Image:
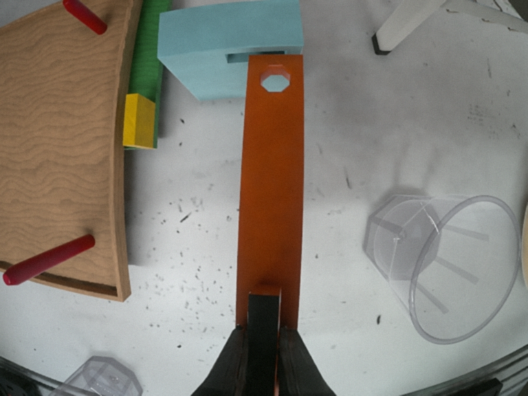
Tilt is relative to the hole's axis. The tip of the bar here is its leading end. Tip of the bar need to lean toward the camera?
Yes

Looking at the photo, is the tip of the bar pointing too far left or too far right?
It's pointing too far right.

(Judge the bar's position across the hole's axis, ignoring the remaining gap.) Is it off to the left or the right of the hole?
right

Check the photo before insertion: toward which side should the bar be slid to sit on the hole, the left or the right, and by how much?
The left, 9.0 mm

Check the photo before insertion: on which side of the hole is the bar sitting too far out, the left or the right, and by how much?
The right, 9.0 mm

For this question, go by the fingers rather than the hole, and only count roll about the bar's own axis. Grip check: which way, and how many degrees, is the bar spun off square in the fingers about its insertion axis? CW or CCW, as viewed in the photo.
CCW 6°

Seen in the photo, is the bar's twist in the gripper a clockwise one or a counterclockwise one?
It's a counterclockwise twist.

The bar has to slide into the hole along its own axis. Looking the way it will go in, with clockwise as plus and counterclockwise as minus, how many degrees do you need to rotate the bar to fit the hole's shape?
+5°

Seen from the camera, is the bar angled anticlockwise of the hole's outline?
Yes
